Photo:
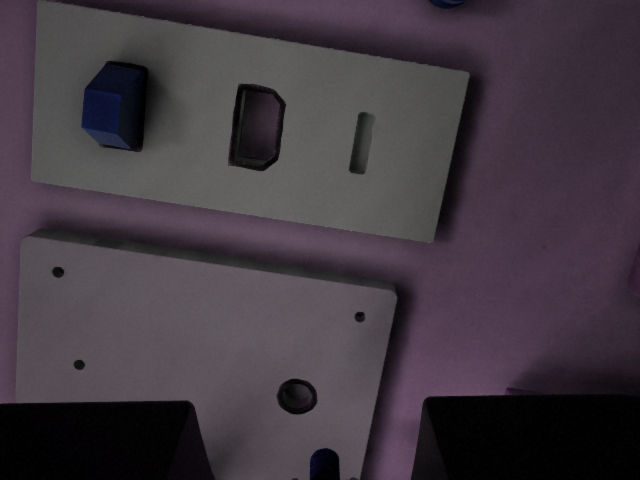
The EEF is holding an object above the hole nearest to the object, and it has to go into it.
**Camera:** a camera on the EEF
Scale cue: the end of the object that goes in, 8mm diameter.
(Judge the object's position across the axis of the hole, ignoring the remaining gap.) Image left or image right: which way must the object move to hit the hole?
Image left

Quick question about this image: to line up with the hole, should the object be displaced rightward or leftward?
It should be displaced leftward.

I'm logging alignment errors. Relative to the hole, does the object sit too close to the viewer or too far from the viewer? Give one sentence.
It sits too far from the viewer.

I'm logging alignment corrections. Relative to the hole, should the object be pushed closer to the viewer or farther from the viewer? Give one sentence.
It should be pushed closer to the viewer.

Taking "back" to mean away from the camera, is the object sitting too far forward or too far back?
too far back
